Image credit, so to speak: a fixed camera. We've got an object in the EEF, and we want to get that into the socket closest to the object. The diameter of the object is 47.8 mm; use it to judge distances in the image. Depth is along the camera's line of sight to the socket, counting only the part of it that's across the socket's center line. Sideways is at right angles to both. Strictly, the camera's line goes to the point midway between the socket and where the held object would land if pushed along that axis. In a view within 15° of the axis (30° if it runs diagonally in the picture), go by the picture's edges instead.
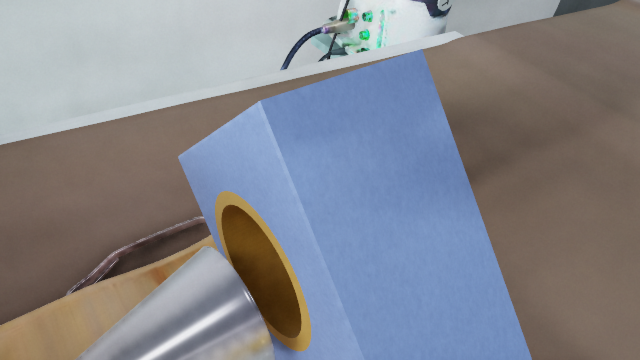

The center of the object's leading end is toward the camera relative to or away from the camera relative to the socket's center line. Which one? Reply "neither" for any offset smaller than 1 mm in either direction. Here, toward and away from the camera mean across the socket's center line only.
away
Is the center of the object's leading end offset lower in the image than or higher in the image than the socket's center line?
lower
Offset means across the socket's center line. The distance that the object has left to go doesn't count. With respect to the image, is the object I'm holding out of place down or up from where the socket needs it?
down
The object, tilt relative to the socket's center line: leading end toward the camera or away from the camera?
away
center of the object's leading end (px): (235, 310)
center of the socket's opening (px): (257, 271)
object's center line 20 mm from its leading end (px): (179, 344)
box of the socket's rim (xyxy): [221, 204, 301, 338]
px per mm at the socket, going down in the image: 3.0
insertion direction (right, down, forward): [0.78, -0.37, 0.51]
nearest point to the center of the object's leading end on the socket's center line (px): (229, 287)
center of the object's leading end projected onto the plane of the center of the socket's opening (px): (262, 294)
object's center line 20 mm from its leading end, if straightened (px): (178, 344)
